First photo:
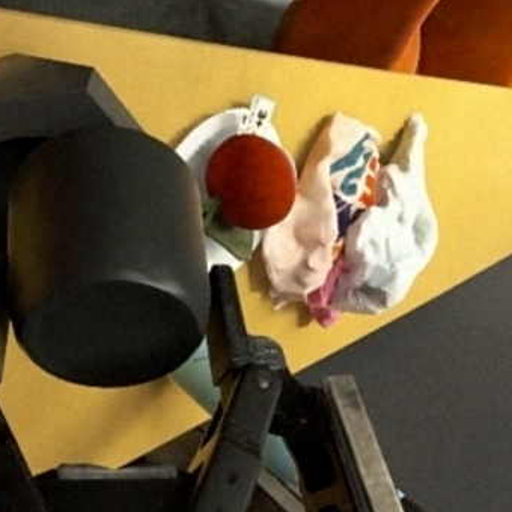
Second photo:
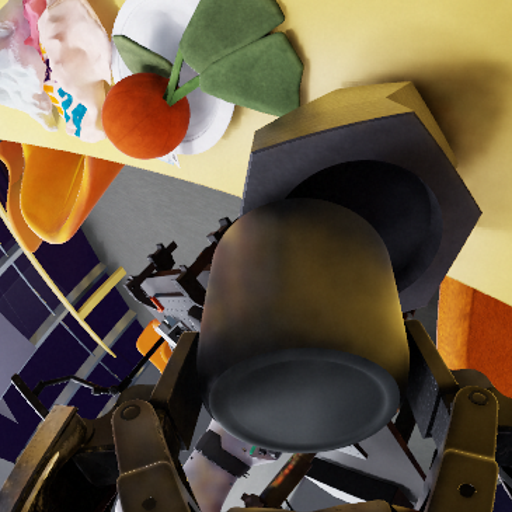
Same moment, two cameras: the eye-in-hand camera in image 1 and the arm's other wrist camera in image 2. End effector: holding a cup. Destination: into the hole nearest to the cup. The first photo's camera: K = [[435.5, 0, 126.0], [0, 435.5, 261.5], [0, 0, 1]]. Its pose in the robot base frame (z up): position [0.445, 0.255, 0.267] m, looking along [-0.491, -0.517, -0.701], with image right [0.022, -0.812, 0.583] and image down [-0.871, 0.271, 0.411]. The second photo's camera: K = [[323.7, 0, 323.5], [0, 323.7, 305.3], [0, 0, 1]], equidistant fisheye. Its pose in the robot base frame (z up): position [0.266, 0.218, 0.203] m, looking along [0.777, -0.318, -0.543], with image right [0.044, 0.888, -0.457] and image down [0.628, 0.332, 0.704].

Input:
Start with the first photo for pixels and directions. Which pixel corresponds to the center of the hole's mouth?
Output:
(44, 222)
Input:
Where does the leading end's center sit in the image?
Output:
(106, 212)
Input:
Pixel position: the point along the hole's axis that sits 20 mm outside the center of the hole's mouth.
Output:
(37, 246)
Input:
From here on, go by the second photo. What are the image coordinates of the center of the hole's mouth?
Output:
(360, 244)
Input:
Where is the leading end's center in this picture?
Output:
(301, 282)
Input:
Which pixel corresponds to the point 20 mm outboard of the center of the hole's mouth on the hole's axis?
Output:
(371, 271)
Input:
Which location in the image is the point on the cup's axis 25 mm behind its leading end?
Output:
(303, 318)
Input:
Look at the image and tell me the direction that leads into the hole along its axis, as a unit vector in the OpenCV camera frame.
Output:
[-0.14, -0.69, 0.71]
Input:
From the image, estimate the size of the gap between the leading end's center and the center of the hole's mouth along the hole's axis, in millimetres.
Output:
8
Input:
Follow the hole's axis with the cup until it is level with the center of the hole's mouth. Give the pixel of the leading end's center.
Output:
(300, 270)
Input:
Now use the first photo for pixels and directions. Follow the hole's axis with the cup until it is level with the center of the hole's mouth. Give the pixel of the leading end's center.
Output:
(106, 203)
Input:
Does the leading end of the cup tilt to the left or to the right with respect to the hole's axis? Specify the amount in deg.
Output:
4.8 degrees left
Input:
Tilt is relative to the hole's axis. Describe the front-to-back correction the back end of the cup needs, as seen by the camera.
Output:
Leaning toward the camera
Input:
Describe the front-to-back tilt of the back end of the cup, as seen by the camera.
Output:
Leaning away from the camera
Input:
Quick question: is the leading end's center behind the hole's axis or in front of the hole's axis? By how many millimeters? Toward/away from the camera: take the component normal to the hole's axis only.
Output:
17 mm in front
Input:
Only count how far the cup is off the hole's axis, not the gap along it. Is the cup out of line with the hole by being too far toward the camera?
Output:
Yes
